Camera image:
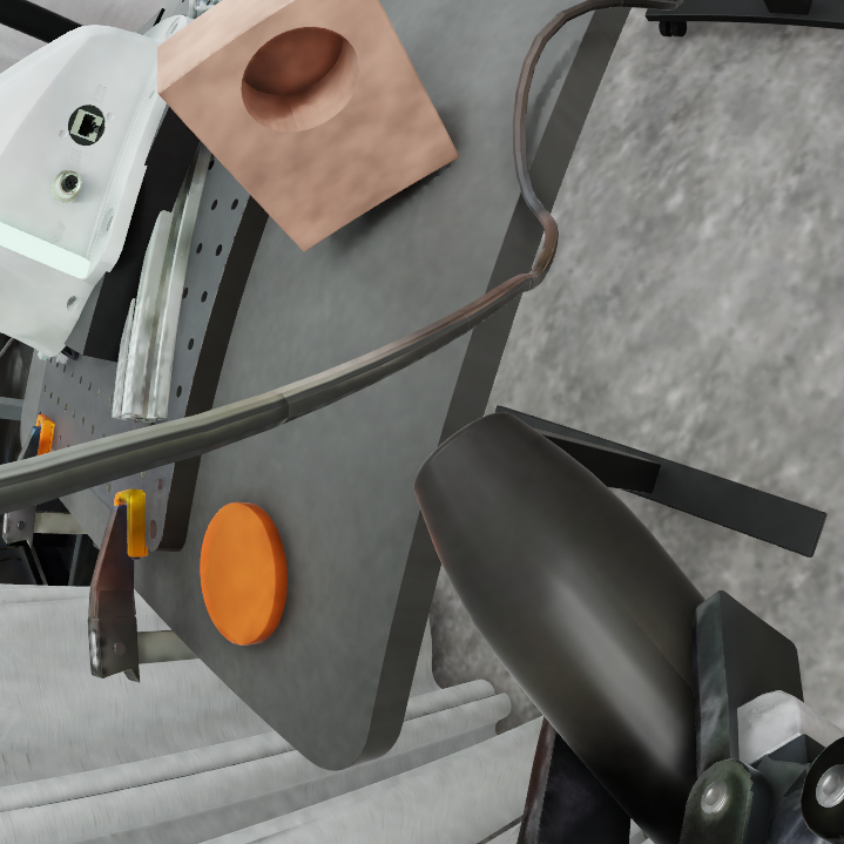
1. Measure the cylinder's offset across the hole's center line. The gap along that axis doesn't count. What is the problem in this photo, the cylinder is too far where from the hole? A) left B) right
B

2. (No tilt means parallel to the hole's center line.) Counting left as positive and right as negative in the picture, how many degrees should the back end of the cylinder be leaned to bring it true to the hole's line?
11°

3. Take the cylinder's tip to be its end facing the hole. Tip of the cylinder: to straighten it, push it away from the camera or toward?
Away
